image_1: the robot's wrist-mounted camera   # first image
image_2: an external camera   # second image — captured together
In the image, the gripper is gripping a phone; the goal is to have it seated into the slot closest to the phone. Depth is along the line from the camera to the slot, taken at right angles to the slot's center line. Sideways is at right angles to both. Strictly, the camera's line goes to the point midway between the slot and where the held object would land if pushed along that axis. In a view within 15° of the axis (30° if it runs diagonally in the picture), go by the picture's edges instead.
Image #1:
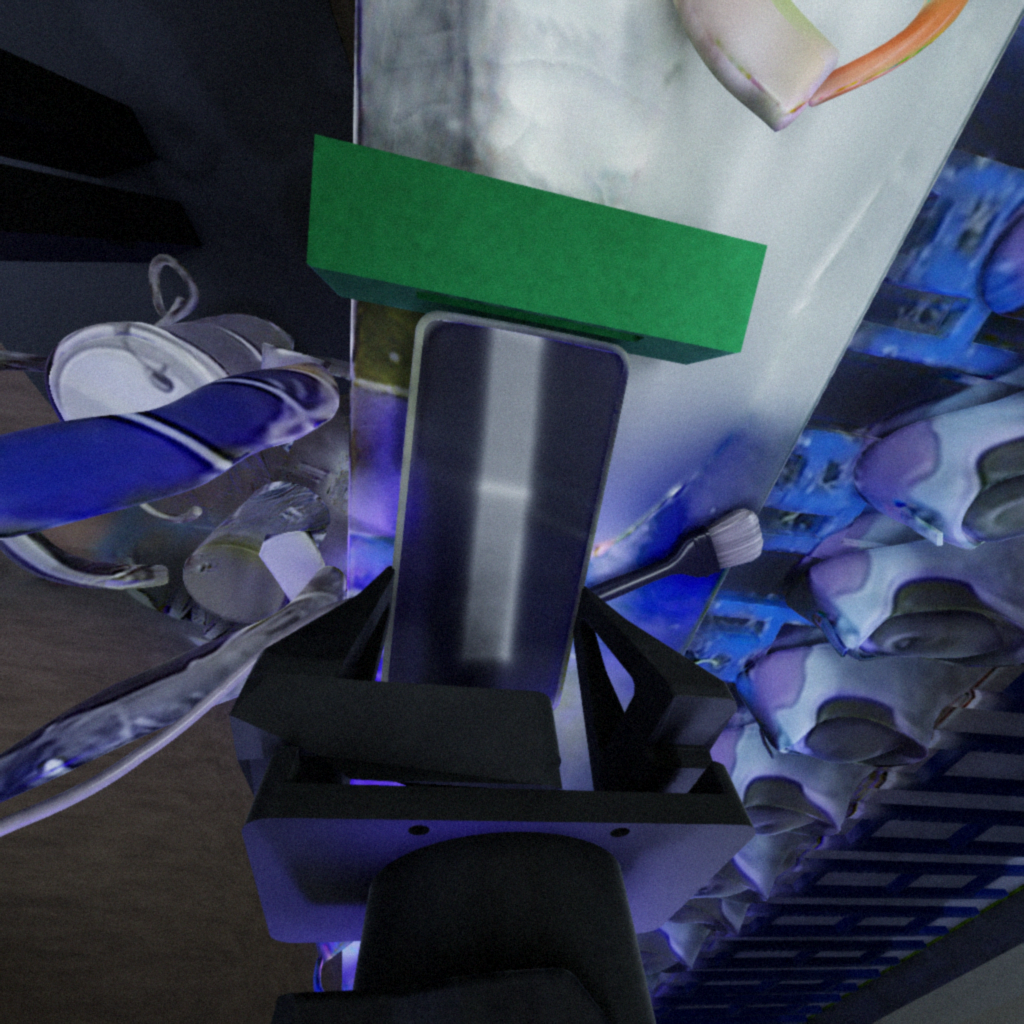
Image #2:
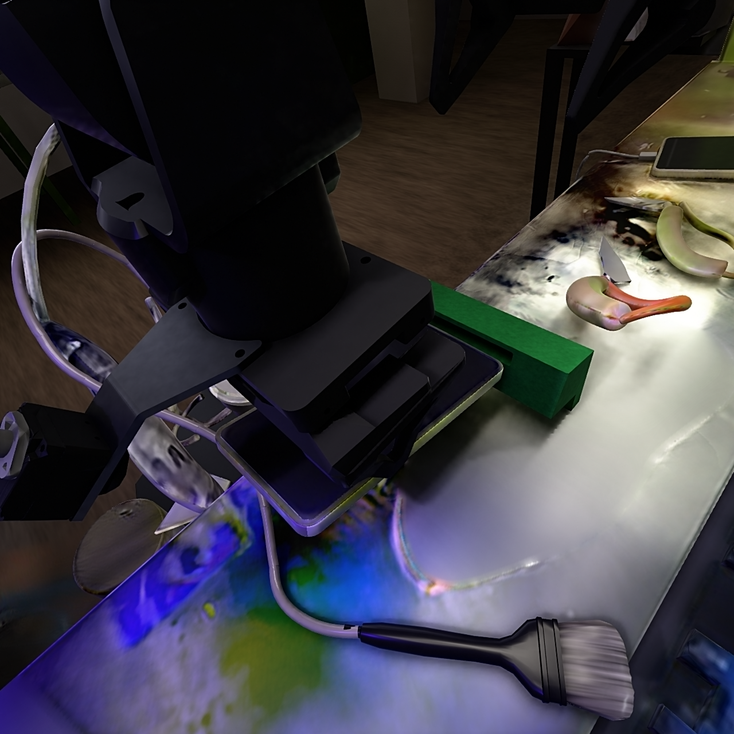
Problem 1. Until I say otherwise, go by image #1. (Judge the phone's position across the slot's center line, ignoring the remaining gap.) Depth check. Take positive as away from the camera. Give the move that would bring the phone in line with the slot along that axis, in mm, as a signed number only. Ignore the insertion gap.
-6.3
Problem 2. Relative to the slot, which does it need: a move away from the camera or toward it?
toward
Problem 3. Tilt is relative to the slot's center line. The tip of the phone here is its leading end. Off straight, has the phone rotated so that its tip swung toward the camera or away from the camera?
Toward the camera
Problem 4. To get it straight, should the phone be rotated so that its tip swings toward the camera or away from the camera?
Away from the camera
